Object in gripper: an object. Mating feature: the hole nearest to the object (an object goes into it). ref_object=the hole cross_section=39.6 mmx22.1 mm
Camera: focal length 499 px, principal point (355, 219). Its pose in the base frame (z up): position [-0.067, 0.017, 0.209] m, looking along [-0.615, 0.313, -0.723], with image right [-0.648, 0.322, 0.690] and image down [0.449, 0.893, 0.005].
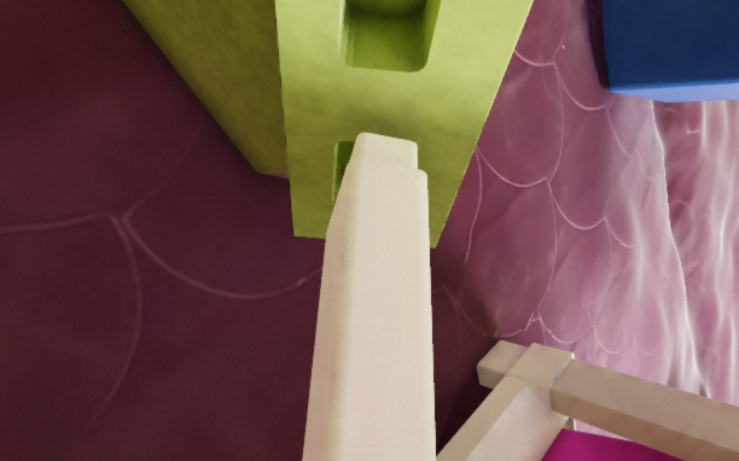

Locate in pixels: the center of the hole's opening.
(366, 183)
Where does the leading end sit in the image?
(374, 176)
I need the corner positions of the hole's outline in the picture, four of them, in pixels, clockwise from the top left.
(334, 139), (408, 146), (391, 218), (331, 213)
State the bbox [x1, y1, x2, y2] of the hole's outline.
[331, 139, 408, 218]
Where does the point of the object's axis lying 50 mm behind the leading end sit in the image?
(366, 345)
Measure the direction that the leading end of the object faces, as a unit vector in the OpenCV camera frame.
[0.06, -0.83, 0.56]
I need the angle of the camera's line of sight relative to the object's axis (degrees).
51 deg
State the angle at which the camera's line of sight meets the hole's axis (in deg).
53 deg
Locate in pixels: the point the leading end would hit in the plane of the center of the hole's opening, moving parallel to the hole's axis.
(375, 144)
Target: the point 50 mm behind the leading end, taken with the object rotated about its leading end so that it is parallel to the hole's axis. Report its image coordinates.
(364, 346)
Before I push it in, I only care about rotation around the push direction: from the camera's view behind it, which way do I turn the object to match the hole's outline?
Counterclockwise
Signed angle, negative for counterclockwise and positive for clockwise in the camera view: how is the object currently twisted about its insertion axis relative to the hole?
8°
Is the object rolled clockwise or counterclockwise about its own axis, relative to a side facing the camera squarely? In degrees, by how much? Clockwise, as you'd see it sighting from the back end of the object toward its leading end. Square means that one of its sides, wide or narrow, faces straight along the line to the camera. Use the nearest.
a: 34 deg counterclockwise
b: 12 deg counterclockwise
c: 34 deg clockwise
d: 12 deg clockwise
d
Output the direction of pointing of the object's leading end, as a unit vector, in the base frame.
[-0.75, -0.54, -0.37]
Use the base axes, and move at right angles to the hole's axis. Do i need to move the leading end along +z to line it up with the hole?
no
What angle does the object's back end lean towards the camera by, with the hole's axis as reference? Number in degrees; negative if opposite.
+1
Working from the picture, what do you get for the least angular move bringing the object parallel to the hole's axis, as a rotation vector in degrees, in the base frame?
[-1, 1, 1]
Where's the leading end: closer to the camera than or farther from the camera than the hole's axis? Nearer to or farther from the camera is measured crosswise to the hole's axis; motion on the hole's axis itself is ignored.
closer
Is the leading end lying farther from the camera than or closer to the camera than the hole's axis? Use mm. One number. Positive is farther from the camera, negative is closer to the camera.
-19.3
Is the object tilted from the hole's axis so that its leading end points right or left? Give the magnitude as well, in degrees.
0 deg
